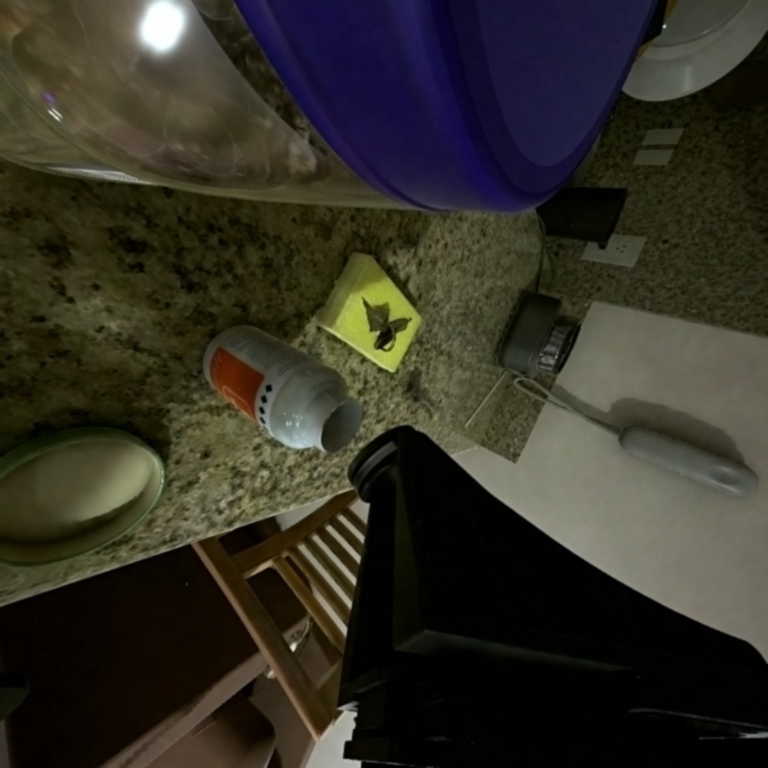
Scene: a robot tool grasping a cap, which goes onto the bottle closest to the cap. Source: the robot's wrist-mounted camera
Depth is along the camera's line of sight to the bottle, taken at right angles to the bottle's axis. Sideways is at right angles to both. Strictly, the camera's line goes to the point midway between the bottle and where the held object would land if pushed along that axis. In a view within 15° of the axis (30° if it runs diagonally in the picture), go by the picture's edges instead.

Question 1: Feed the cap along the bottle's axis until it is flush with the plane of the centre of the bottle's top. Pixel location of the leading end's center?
[347, 430]

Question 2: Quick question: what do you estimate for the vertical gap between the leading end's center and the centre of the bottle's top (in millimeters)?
24.6 mm

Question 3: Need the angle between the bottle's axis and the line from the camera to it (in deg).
55.6 deg

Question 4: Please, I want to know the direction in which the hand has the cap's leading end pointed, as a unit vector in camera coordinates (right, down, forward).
[-0.56, -0.64, 0.52]

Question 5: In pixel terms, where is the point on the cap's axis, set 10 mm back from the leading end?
[394, 469]

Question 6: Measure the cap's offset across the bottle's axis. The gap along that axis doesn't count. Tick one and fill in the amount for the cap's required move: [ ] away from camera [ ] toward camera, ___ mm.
Toward camera, 5.5 mm

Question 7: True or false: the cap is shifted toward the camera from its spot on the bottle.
False

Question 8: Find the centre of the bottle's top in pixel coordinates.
[343, 426]

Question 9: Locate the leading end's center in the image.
[382, 453]

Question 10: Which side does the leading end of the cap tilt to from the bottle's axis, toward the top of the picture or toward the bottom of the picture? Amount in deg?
up, 18.8 deg
